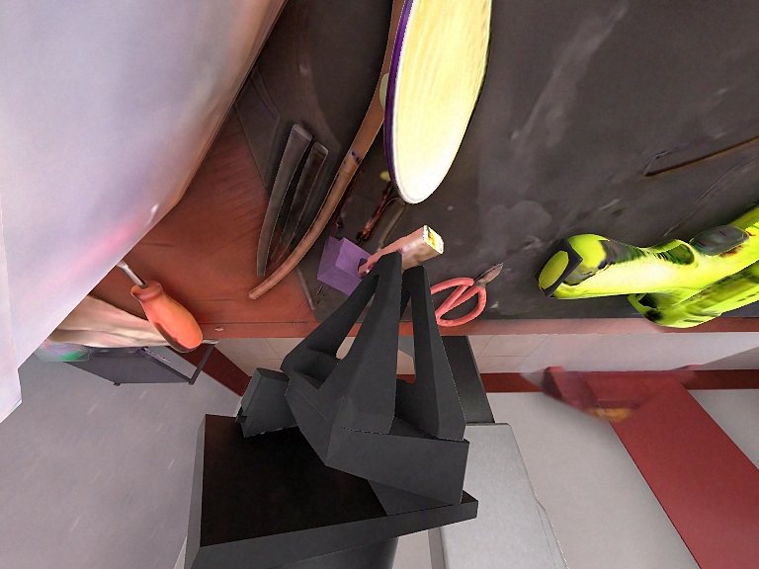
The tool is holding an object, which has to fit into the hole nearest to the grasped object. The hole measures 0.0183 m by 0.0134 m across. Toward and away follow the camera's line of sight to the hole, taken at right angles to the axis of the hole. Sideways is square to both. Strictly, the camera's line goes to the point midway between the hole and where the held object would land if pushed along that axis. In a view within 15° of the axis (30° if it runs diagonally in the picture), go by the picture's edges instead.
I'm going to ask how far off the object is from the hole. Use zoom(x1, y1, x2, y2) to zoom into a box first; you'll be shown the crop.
zoom(310, 220, 430, 340)
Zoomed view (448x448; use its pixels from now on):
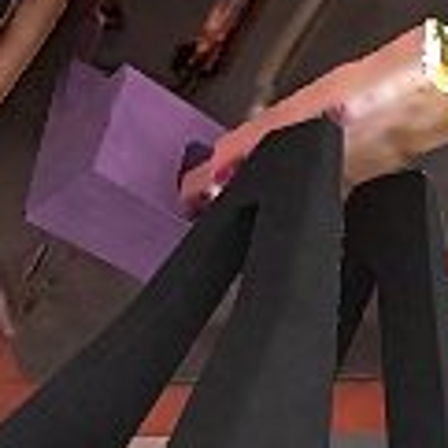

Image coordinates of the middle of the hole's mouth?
x=219, y=186

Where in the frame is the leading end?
x=204, y=203

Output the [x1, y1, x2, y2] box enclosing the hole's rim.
[173, 135, 261, 237]

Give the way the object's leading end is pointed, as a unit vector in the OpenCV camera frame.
[-0.63, 0.27, 0.73]

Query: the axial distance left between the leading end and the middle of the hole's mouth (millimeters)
2

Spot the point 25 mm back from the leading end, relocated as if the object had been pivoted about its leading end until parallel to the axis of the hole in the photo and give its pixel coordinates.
x=294, y=154

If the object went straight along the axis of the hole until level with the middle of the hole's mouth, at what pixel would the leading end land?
x=199, y=206

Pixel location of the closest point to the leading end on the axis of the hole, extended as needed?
x=224, y=183

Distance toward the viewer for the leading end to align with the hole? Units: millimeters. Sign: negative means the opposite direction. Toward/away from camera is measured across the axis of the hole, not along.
-7

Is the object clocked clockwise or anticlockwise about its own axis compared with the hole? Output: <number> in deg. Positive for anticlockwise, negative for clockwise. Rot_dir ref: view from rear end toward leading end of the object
2

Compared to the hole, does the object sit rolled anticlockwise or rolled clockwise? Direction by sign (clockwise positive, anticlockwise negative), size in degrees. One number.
-2
